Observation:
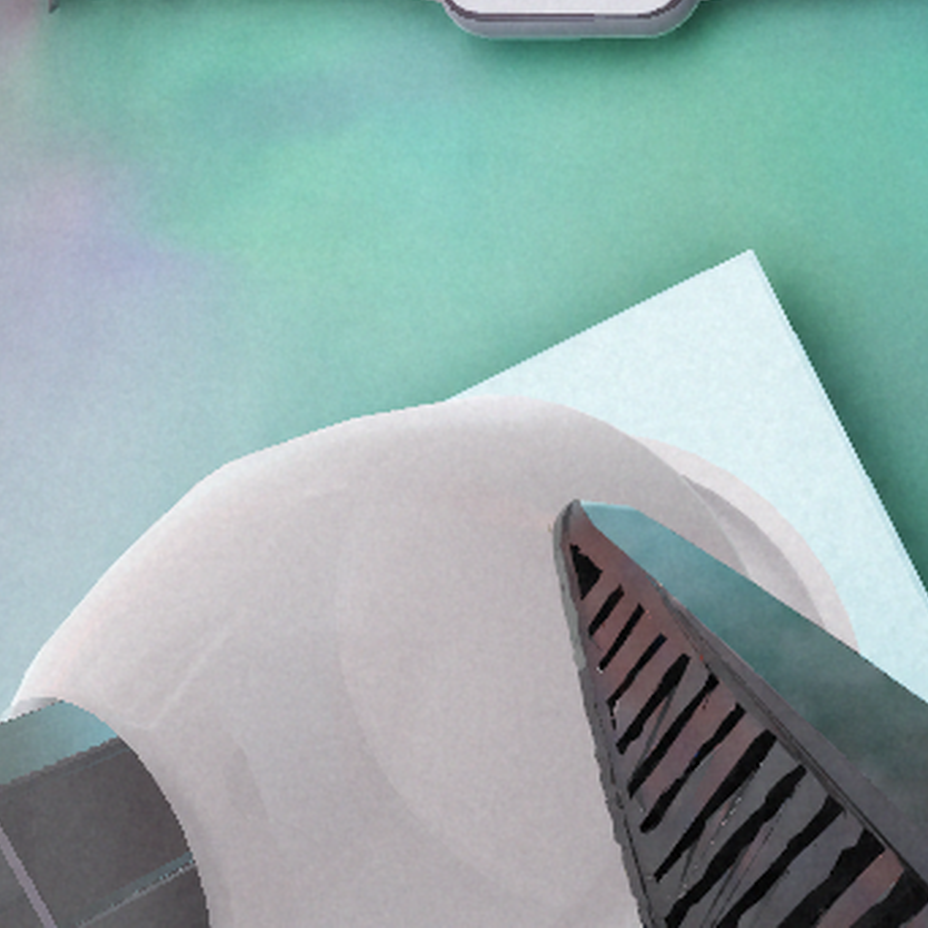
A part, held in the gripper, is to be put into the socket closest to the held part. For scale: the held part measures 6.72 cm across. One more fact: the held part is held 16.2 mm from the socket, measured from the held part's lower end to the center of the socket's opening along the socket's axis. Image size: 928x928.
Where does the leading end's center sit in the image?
[532, 653]

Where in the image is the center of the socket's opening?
[581, 700]

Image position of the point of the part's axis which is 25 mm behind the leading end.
[410, 717]

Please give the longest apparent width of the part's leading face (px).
534 px

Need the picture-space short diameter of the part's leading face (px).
416 px

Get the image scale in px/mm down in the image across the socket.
7.3

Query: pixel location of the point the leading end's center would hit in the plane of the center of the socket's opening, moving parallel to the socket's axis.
[558, 639]

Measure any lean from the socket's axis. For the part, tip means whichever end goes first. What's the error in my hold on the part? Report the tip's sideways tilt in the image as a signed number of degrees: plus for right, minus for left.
19.8°

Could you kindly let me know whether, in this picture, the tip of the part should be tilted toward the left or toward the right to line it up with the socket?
The tip should be tilted toward the left.

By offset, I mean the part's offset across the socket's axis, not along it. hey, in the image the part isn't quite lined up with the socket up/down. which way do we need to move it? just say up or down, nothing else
down

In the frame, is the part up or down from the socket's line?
It's up from the line in the frame.

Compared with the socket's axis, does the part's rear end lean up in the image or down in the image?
down

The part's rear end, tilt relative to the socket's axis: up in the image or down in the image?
down
